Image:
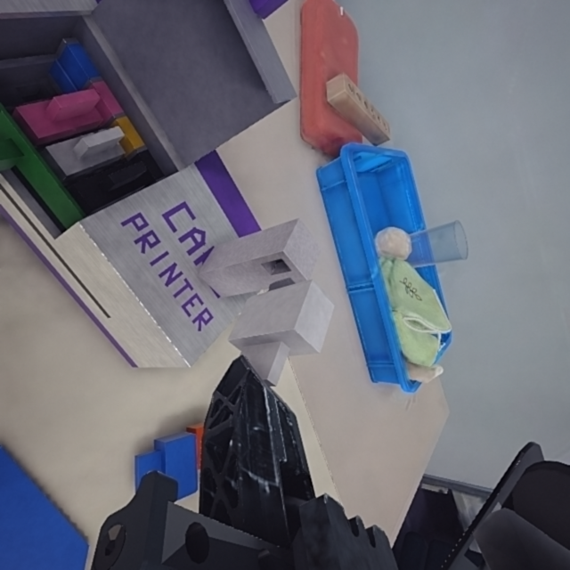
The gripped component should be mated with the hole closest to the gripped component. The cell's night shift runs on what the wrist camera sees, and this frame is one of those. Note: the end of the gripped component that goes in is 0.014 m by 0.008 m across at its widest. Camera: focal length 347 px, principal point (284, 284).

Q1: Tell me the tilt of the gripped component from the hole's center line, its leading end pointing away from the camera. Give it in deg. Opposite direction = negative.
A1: 1
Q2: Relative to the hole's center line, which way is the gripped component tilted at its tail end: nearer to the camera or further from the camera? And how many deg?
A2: 1 deg nearer
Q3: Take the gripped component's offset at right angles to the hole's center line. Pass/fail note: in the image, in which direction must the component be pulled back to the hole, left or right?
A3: Left
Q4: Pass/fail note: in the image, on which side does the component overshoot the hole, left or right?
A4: Right
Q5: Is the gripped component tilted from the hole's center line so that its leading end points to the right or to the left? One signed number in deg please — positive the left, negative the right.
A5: 1
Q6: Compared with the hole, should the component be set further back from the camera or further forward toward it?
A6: Further back
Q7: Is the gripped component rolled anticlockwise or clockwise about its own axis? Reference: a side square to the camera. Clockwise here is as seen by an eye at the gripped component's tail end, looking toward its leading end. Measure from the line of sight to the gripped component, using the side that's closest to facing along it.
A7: Clockwise
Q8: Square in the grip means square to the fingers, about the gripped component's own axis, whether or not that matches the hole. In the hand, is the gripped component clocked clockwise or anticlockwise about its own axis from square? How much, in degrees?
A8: 5 deg anticlockwise
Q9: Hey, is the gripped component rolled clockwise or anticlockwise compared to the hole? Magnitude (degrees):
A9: 4 deg anticlockwise
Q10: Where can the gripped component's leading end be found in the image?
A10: (285, 282)
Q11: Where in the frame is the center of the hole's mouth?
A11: (276, 267)
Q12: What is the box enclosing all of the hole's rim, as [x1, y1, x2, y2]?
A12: [260, 258, 292, 275]
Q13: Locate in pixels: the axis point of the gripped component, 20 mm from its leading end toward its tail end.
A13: (272, 312)
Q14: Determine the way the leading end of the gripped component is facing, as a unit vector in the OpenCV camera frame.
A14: [0.32, -0.75, 0.57]
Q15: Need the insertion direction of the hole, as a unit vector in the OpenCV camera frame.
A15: [0.34, -0.75, 0.56]
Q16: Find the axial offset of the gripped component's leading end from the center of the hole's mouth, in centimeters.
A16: 0.99
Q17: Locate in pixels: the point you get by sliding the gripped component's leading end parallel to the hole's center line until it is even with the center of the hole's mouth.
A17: (291, 268)
